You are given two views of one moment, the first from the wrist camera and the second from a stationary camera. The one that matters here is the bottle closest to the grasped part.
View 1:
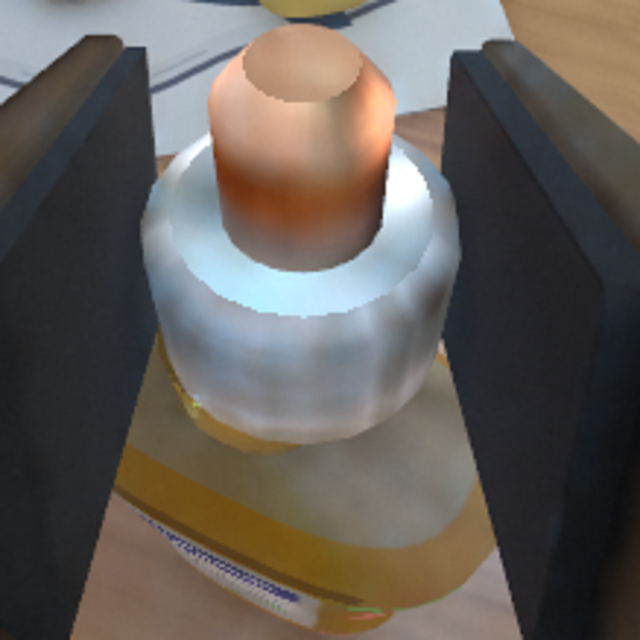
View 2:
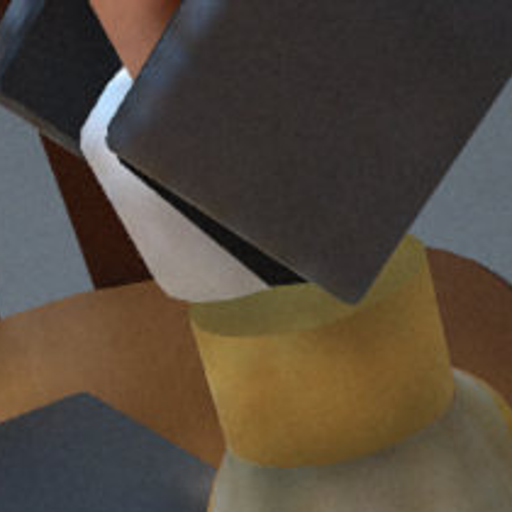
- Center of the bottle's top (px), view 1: (259, 321)
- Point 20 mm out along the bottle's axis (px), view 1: (250, 246)
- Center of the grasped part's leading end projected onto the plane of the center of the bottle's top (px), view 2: (300, 260)
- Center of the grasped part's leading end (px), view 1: (302, 319)
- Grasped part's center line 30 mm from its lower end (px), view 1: (302, 120)
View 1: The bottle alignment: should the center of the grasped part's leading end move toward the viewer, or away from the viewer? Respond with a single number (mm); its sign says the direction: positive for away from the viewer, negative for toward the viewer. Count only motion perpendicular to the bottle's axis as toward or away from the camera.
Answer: 2.5
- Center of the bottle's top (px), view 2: (305, 279)
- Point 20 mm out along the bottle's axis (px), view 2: (257, 96)
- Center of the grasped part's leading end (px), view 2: (287, 209)
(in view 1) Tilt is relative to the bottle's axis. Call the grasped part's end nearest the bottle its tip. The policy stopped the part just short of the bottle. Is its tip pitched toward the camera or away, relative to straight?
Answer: Its tip is pitched toward the camera.
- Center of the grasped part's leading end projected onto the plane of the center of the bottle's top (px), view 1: (302, 337)
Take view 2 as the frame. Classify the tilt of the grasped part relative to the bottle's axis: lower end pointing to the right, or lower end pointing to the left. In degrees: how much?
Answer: Right, 11°
